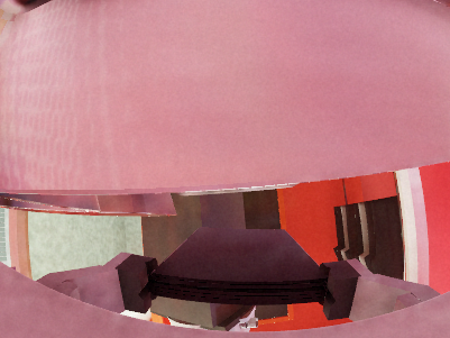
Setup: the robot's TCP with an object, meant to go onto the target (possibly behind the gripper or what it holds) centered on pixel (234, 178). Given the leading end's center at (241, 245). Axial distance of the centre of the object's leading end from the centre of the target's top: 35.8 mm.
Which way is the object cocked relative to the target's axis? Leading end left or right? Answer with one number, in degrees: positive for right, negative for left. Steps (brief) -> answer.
Leading end at (241, 245)
10 mm back along its center line: (240, 263)
If it were straight, that would be at (242, 263)
The difference has a component of 2.0 px left
At about 1.86 px/mm, that's 2.0 / 1.86 = 1.1 mm
Its rear end leans asin(1.1 / 10) = 6° that way, so its leading end points right
=> 6

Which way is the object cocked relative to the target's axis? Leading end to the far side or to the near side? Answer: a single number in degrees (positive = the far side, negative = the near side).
-8

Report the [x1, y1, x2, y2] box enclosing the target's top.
[57, 118, 400, 196]

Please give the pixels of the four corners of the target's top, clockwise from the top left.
(57, 146), (400, 118), (295, 186), (179, 196)

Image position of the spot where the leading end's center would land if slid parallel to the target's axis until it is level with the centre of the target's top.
(235, 180)

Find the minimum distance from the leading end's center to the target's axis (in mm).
6.4 mm
